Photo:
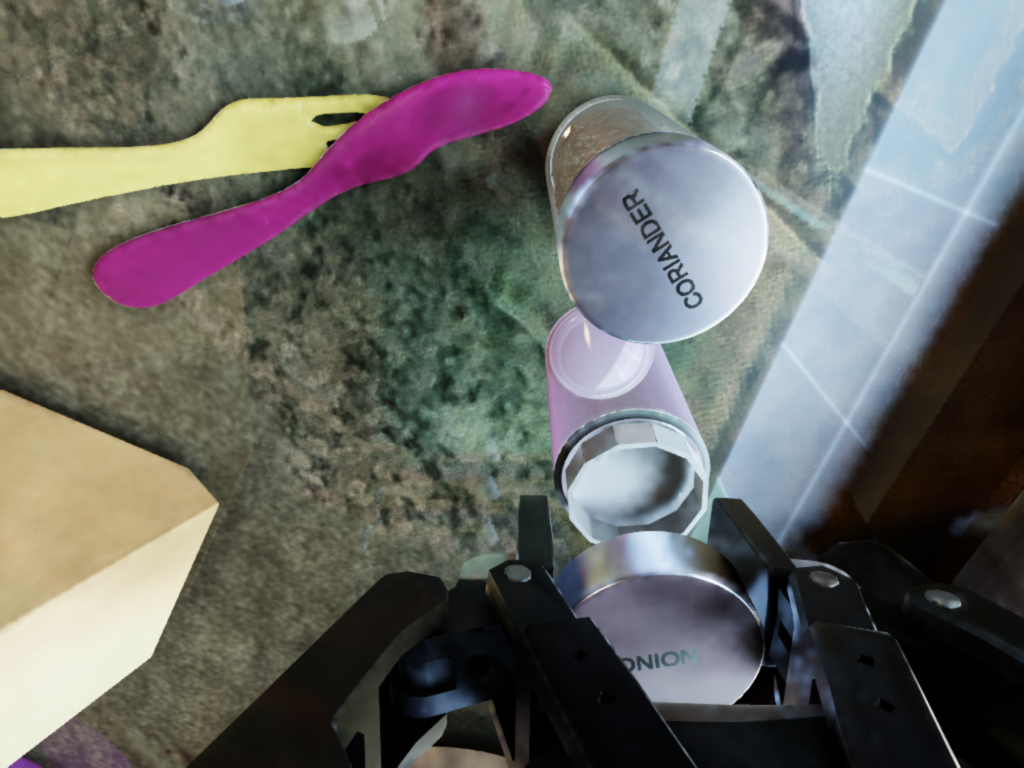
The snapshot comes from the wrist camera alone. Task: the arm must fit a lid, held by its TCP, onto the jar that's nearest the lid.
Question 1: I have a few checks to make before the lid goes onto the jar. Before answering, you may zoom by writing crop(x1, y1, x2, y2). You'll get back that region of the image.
crop(440, 318, 890, 768)
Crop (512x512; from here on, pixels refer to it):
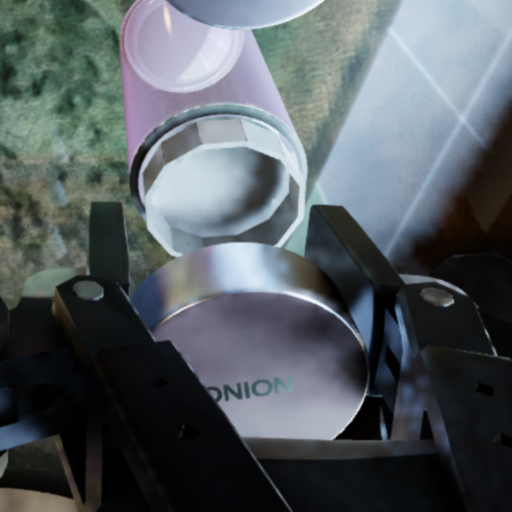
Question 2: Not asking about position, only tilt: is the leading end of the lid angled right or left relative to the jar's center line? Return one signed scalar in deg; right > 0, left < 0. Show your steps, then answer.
Leading end at (232, 335)
10 mm back along its center line: (242, 376)
If it were straight, that would be at (241, 380)
The difference has a component of 2.1 px right
At about 5.69 px/mm, that's 2.1 / 5.69 = 0.4 mm
Its back end leans asin(0.4 / 10) = 2° that way, so its leading end points left
Final answer: -2
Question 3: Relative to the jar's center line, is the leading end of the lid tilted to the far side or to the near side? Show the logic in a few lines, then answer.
If it were straight, the lid would be seen about 50° from end-on
It's seen about 45° from end-on
Its back end leans 50 - 45 = 5° to the near side, so its leading end points to the far side
Final answer: Far side
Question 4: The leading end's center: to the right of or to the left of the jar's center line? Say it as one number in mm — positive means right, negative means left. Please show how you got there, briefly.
Leading end at (232, 335), jar at (224, 207)
Gap along the axis ≈ 36.2 mm
Pushed straight on, it lands at (205, 210)
Its miss has a component of 19.2 px left
Scale that way ≈ 4.35 px/mm
Offset = 19.2 / 4.35 = 4.4 mm
Final answer: -4.4
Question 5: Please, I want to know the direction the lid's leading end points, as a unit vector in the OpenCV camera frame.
[0.00, -0.41, 0.91]
